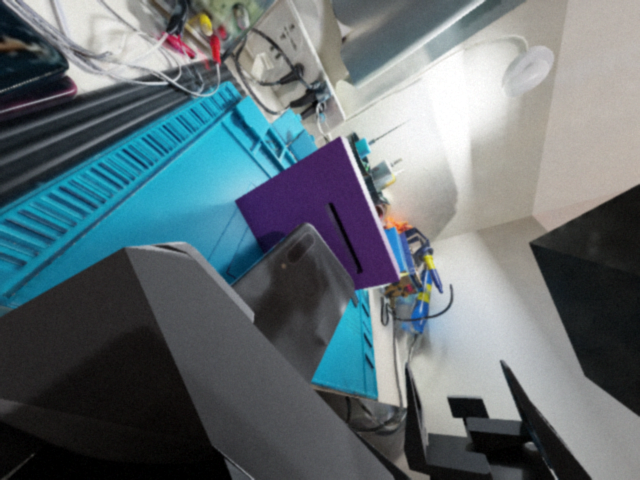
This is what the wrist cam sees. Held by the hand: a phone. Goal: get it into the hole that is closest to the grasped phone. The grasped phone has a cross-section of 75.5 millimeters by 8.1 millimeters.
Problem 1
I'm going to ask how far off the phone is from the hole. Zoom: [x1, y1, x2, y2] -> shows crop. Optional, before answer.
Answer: [190, 190, 390, 390]
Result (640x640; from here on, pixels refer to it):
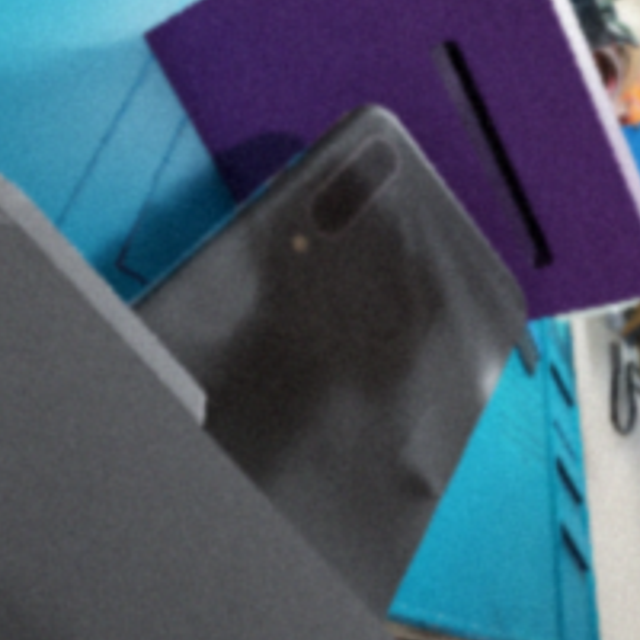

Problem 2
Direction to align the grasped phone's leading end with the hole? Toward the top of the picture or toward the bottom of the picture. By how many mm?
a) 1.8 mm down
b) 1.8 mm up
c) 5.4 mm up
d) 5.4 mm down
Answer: c

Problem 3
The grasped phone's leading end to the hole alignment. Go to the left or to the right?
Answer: right

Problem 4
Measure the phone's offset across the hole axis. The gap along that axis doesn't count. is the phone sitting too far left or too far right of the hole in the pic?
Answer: too far left

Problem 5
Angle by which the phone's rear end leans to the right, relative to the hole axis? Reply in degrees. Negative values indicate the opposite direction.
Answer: -9

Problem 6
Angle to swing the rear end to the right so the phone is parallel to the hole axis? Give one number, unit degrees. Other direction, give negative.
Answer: 9

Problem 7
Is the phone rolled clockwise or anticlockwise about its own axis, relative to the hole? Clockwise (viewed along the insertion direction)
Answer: anticlockwise

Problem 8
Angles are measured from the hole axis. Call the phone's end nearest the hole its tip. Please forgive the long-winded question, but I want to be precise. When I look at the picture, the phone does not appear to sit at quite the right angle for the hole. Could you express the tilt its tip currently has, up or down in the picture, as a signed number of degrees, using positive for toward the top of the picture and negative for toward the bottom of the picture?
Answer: +13°

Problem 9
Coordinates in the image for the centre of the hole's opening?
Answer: (494, 159)

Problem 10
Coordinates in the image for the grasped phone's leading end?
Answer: (452, 205)

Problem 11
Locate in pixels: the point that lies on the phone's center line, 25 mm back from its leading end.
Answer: (408, 265)

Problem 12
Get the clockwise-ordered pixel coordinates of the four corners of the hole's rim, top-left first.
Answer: (427, 48), (453, 36), (556, 264), (530, 270)

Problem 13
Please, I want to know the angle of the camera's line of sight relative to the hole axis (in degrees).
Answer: 25 degrees

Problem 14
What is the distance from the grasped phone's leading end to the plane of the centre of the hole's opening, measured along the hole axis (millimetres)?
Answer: 23.6 mm

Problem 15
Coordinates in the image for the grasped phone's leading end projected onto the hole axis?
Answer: (474, 190)

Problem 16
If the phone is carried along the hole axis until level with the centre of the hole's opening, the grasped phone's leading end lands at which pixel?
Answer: (473, 173)
